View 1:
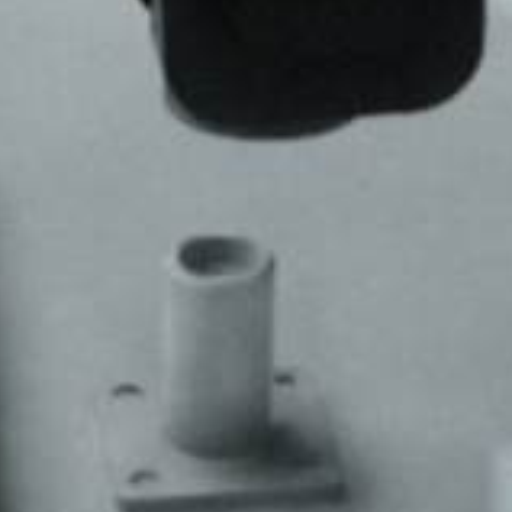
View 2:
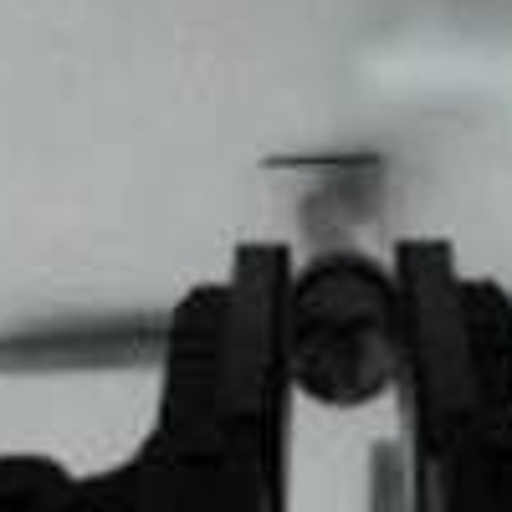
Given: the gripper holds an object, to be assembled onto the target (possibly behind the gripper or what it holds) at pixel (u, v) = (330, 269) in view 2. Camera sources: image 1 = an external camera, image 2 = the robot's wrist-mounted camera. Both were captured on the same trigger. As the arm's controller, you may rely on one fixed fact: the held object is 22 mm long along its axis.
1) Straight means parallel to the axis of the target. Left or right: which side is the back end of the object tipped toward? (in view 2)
Left

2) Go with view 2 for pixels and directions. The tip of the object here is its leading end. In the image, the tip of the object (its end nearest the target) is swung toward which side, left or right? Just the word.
right

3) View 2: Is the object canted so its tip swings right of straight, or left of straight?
Right

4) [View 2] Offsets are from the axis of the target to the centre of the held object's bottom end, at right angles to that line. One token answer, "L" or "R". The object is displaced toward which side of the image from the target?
R

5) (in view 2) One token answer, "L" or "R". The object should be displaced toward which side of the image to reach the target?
L

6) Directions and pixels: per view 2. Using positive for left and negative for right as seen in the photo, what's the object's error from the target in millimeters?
-1.0 mm

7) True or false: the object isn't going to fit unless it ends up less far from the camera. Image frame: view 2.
False

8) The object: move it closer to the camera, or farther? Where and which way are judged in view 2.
Farther
